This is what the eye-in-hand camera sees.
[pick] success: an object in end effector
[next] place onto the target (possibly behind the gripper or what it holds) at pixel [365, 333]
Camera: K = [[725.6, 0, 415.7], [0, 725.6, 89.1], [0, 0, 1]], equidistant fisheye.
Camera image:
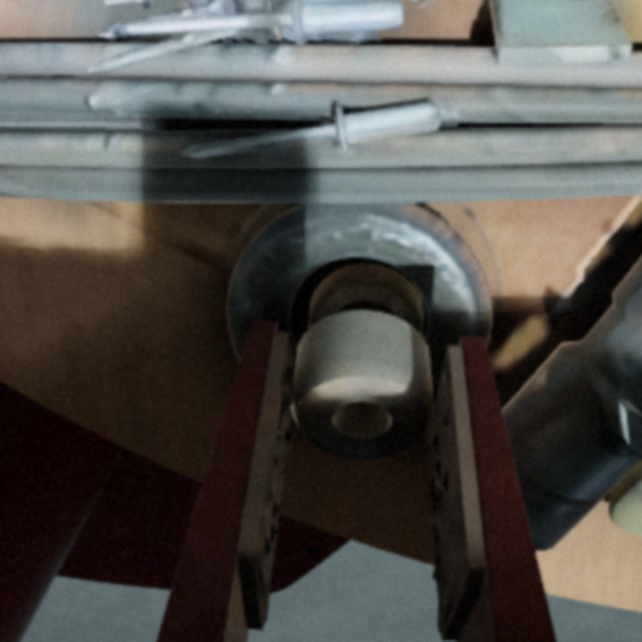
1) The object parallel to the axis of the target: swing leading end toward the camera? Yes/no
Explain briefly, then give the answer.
Leading end at (363, 359)
10 mm back along its center line: (362, 402)
If it were straight, that would be at (361, 388)
The difference has a component of 15.3 px away from the camera
At about 5.32 px/mm, that's 15.3 / 5.32 = 2.9 mm
Its tail end leans asin(2.9 / 10) = 17° that way, so its leading end points toward the camera
Final answer: No
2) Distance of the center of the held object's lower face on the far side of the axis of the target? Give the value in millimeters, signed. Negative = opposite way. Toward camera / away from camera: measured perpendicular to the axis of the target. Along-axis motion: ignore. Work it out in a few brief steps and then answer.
Leading end at (363, 359), target at (365, 333)
Gap along the axis ≈ 15.3 mm
Pushed straight on, it lands at (364, 322)
Its miss has a component of 10.8 px toward the camera
Scale that way ≈ 4.7 px/mm
Offset = 10.8 / 4.7 = 2.3 mm
Final answer: -2.3
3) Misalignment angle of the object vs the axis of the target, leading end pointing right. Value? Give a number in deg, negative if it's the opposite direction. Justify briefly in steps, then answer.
Leading end at (363, 359)
10 mm back along its center line: (362, 402)
If it were straight, that would be at (361, 388)
The difference has a component of 1.1 px right
At about 6.35 px/mm, that's 1.1 / 6.35 = 0.2 mm
Its tail end leans asin(0.2 / 10) = 1° that way, so its leading end points left
Final answer: -1
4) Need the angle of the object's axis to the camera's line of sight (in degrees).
44 deg
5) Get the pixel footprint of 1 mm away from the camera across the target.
4.7
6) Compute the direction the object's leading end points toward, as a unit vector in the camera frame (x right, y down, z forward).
[-0.04, -0.39, 0.92]
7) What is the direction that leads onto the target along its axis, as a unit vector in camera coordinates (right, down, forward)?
[-0.05, -0.11, 0.99]
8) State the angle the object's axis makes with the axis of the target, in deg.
17 deg
